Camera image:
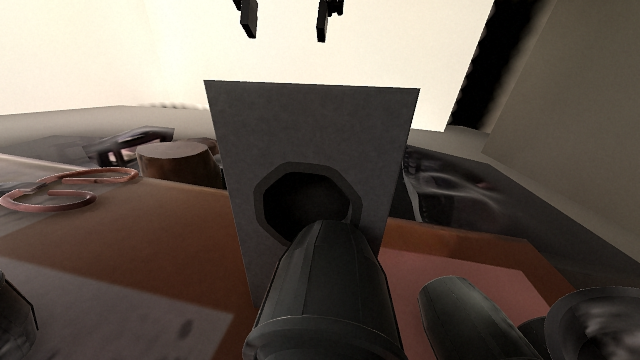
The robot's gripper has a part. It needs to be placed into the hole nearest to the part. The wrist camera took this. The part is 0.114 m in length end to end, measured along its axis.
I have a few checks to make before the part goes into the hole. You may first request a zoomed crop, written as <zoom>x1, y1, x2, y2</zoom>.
<zoom>180, 60, 480, 360</zoom>
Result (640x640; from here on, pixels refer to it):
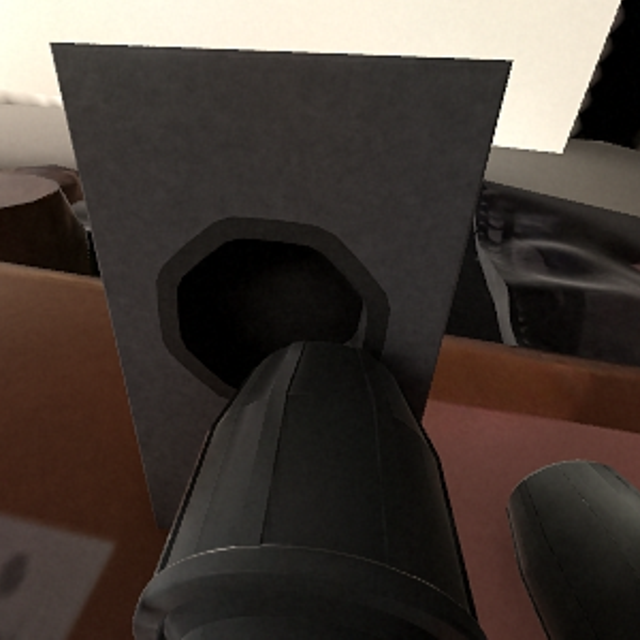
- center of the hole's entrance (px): [269, 326]
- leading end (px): [323, 395]
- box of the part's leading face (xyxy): [250, 337, 399, 445]
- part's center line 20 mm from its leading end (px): [318, 478]
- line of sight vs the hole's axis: 38°
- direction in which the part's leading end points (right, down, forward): [0.11, -0.46, 0.88]
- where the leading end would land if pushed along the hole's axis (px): [323, 391]
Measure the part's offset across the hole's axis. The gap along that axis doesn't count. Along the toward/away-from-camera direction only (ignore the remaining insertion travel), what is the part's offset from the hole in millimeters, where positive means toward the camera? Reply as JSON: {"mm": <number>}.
{"mm": -16}
